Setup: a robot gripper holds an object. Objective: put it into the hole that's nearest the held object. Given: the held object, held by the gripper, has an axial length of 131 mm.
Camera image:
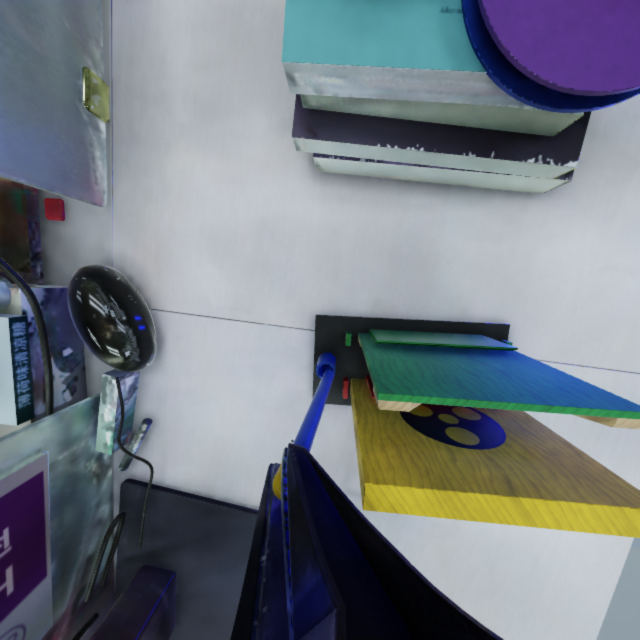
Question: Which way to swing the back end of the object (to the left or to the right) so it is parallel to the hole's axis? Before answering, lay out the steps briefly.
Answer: Leading end at (329, 373)
50 mm back along its center line: (319, 399)
If it were straight, that would be at (327, 398)
The difference has a component of 7.2 px to the left
At about 1.4 px/mm, that's 7.2 / 1.4 = 5.1 mm
Its back end leans asin(5.1 / 50) = 6° that way, so its leading end points to the right
Final answer: right

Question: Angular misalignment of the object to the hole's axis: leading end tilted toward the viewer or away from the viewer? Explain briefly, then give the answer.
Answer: If it were straight, the object would be seen about 21° from end-on
It's seen about 23° from end-on
Its back end leans 23 - 21 = 2° away from the viewer, so its leading end points toward the viewer
Final answer: toward

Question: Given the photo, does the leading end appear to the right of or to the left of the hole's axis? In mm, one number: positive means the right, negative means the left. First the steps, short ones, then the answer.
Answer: Leading end at (329, 373), hole at (325, 370)
Gap along the axis ≈ 3.6 mm
Pushed straight in, it lands at (329, 372)
Its miss has a component of 4.1 px to the right
Scale that way ≈ 1.08 px/mm
Offset = 4.1 / 1.08 = 3.8 mm
Final answer: +3.8

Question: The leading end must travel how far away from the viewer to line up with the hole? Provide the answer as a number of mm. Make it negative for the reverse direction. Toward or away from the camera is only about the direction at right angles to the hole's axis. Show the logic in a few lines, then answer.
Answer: Leading end at (329, 373), hole at (325, 370)
Gap along the axis ≈ 3.6 mm
Pushed straight in, it lands at (329, 372)
Its miss has a component of 0.6 px away from the viewer
Scale that way ≈ 1.03 px/mm
Offset = 0.6 / 1.03 = 0.6 mm
Final answer: -0.6
